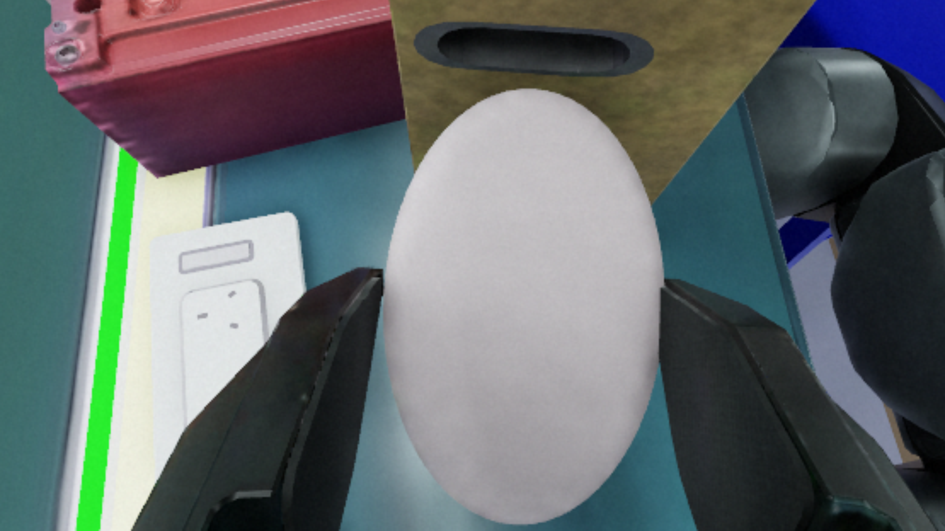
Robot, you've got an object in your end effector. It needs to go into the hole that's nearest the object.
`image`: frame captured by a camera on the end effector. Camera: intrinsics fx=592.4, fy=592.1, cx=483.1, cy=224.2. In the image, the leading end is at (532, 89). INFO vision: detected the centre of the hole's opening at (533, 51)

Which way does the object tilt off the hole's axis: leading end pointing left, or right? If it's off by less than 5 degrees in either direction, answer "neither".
neither
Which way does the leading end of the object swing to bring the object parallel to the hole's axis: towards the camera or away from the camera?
away
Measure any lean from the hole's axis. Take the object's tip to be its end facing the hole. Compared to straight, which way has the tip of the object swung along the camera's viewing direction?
Toward the camera
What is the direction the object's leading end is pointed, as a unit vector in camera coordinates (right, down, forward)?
[0.05, -0.99, 0.14]
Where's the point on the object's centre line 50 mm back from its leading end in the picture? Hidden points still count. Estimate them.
(521, 361)
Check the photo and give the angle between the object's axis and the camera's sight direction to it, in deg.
69 degrees
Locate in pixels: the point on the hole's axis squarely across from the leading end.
(532, 90)
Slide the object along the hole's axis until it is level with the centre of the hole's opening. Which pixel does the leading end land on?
(533, 50)
